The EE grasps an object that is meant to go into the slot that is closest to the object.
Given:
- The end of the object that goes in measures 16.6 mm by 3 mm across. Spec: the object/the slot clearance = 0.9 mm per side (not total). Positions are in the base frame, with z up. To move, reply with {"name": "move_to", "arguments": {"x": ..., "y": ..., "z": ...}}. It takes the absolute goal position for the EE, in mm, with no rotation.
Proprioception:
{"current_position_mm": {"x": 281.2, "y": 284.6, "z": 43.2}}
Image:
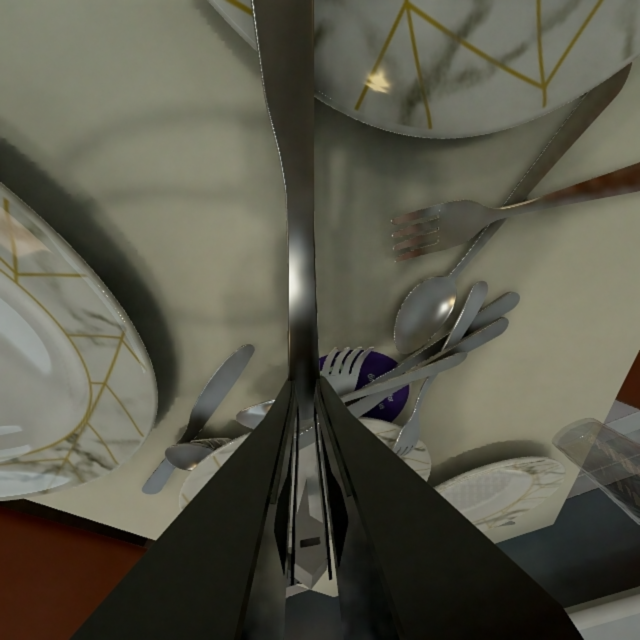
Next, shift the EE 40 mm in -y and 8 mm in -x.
{"name": "move_to", "arguments": {"x": 273.2, "y": 244.6, "z": 43.2}}
